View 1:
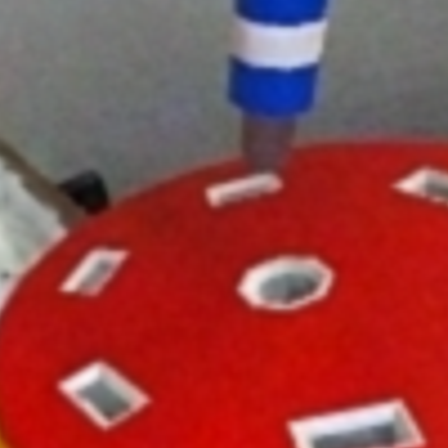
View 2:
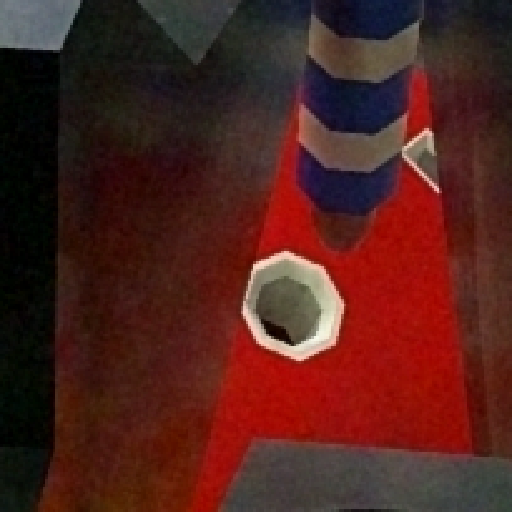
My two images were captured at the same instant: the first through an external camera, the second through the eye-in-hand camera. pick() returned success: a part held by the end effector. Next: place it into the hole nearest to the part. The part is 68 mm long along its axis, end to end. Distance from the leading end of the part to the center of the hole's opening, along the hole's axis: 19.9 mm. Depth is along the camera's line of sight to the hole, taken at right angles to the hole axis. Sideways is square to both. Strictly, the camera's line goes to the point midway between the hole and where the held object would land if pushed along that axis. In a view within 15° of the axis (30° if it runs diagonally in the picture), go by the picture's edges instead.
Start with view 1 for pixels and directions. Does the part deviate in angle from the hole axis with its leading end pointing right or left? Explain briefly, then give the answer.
Leading end at (264, 165)
20 mm back along its center line: (276, 44)
If it were straight, that would be at (237, 45)
The difference has a component of 38.0 px right
At about 7.24 px/mm, that's 38.0 / 7.24 = 5.2 mm
Its upper end leans asin(5.2 / 20) = 15° that way, so its leading end points left
Answer: left
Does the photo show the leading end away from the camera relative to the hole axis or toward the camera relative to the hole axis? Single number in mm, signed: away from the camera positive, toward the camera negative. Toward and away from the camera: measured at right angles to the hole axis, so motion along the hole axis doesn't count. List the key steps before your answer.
View 1: leading end at (264, 165), hole at (284, 281)
View 2: leading end at (340, 233), hole at (292, 304)
Let g be the gap along the axis, d the offset away from view 1's camera, and s the offset to the right in view 1
s ≈ 0.7 mm
In view 1 it looks 18.1 mm out along the axis: 0.84 g + 0.55 d = 18.1
In view 2 it looks 9.6 mm out along the axis: 0.58 g - 0.66 d - 0.48 s = 9.6
Solving: g = 19.9 mm, d = 2.5 mm
Answer: 2.5
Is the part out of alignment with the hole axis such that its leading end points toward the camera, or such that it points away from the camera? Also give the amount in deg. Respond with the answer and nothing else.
5 deg away
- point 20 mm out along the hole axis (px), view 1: (260, 173)
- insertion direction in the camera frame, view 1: [0.31, 0.88, 0.37]
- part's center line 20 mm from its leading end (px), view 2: (352, 121)
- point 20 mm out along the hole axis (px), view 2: (342, 214)
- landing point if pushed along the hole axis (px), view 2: (290, 323)
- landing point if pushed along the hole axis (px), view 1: (287, 272)
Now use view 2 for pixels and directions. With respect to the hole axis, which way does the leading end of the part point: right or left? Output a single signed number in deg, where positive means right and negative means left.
15
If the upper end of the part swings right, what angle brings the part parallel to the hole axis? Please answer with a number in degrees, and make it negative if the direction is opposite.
15
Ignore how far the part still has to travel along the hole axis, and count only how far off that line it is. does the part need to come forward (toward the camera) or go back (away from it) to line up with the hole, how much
back, 2.5 mm
